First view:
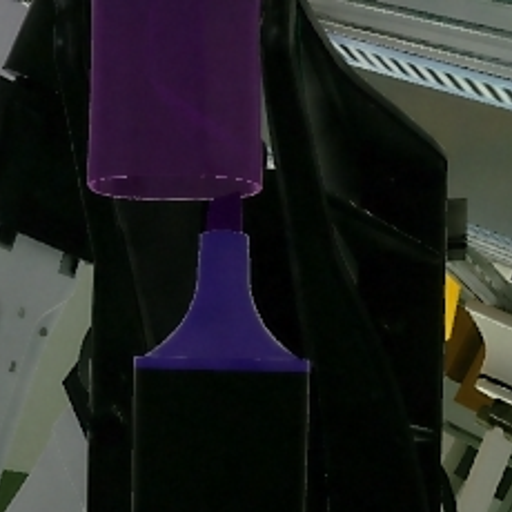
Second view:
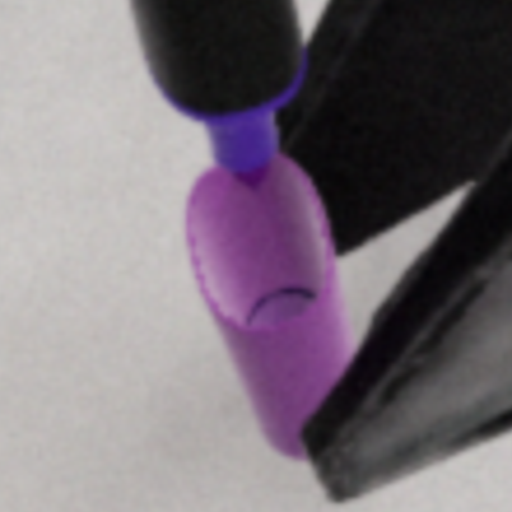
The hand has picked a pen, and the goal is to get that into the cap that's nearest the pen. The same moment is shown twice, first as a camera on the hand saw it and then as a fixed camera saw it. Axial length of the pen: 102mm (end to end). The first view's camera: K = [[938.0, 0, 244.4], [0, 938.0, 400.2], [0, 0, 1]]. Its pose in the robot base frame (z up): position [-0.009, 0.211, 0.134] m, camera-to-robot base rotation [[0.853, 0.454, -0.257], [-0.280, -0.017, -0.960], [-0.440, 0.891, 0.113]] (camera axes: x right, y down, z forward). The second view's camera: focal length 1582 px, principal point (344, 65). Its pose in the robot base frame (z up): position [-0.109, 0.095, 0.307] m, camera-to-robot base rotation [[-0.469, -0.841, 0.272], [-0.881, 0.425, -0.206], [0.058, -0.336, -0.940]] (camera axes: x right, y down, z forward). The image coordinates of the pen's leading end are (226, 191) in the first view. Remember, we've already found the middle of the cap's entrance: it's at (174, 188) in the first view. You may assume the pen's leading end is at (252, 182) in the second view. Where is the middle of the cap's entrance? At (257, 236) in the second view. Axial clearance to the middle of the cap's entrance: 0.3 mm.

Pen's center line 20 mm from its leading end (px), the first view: (223, 320)
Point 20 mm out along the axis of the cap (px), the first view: (172, 317)
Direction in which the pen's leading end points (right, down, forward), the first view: [0.02, -1.00, -0.04]
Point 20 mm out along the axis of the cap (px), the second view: (221, 125)
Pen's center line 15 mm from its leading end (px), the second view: (233, 99)
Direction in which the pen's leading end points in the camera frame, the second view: [0.10, 0.68, 0.72]
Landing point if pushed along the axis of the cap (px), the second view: (253, 183)
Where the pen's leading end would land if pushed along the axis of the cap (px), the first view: (226, 189)
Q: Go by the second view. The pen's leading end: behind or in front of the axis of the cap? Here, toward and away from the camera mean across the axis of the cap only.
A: Behind
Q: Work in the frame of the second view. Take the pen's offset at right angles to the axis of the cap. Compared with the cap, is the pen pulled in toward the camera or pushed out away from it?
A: Pushed out
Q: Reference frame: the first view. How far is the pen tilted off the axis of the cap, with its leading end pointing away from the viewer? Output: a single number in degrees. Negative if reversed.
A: -3
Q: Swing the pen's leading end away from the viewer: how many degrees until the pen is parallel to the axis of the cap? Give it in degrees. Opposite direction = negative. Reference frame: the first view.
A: 3
